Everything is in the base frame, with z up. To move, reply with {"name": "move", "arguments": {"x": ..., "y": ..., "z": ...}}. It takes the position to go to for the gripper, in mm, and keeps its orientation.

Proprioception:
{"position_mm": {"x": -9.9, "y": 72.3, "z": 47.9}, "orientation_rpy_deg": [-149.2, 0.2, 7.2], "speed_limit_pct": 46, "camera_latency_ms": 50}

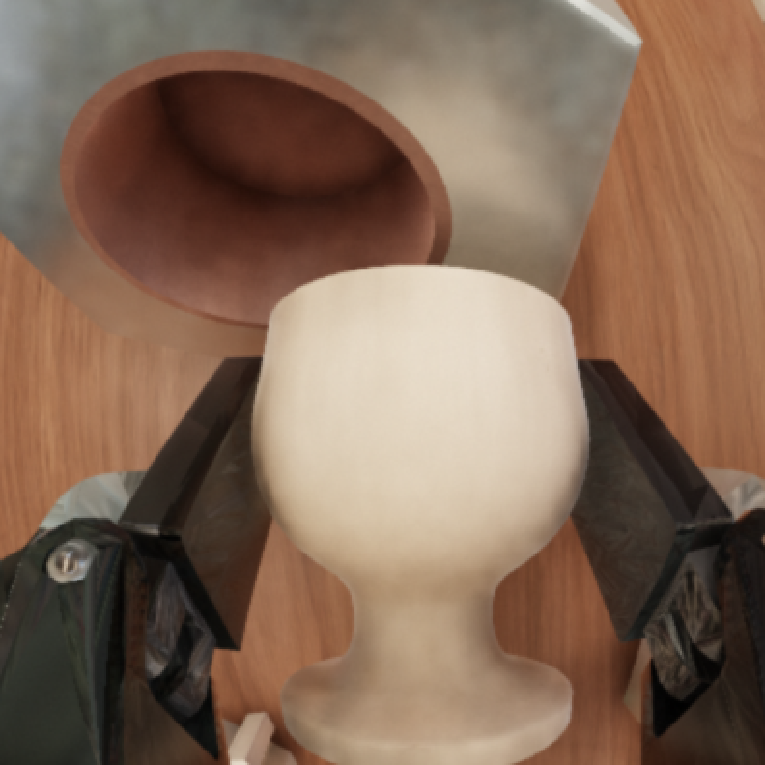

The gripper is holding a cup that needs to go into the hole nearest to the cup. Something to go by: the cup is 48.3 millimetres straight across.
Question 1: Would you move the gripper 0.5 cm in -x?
{"name": "move", "arguments": {"x": -14.9, "y": 72.3, "z": 47.9}}
